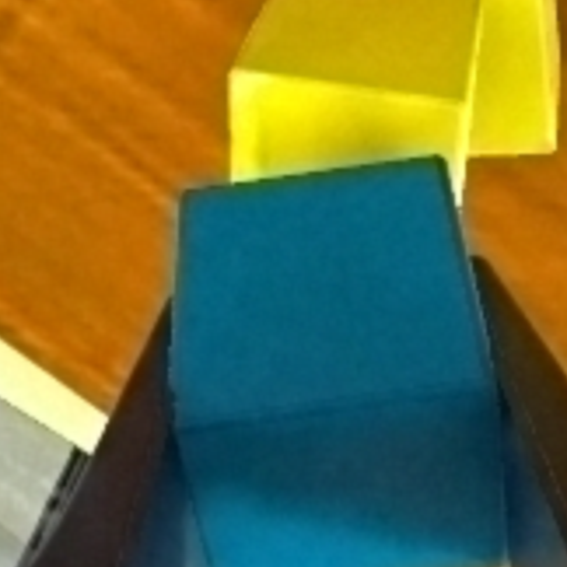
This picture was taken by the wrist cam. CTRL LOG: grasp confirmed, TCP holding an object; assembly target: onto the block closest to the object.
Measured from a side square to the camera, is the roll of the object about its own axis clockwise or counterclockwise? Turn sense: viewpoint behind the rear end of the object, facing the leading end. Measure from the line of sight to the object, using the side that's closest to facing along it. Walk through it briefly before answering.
Across its leading end, its midline runs from x=201, y=281 to x=454, y=246
Square to the camera, that would run from x=200, y=277 to x=454, y=251
So it's rolled about 3° counterclockwise
=> Counterclockwise
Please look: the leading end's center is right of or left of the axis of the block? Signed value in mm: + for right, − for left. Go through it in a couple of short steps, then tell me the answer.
Leading end at x=327, y=264, block at x=342, y=192
Gap along the axis ≈ 13.8 mm
Pushed straight on, it lands at x=347, y=191
Its miss has a component of 5.3 px right
Scale that way ≈ 8.16 px/mm
Offset = 5.3 / 8.16 = 0.6 mm
=> 0.6
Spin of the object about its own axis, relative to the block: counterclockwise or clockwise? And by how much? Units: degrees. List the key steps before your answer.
Across its leading end, its midline runs from x=201, y=281 to x=454, y=246
Matched to the block, that would run from x=199, y=269 to x=453, y=259
So it's rolled about 8° counterclockwise
=> Counterclockwise, 8°
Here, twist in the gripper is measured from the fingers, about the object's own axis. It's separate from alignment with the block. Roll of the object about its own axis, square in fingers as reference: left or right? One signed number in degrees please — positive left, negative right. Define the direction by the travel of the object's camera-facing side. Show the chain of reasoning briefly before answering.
Across its leading end, its midline runs from x=201, y=281 to x=454, y=246
Square in the fingers, that would run from x=200, y=279 to x=454, y=248
So it's rolled about 1° left
=> 1
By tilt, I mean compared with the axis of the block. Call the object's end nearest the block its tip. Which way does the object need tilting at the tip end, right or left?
Right
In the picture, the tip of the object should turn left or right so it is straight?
right
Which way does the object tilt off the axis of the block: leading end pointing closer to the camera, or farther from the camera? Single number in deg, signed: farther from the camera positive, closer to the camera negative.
-5
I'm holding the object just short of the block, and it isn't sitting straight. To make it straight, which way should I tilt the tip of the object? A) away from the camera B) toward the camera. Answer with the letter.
A
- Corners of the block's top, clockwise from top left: x=226, y=70, x=469, y=99, x=450, y=308, x=228, y=275
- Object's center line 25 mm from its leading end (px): x=346, y=464
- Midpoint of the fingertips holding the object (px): x=320, y=292
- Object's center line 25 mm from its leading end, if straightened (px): x=279, y=436
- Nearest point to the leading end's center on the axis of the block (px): x=321, y=264
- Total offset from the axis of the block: 0.7 mm
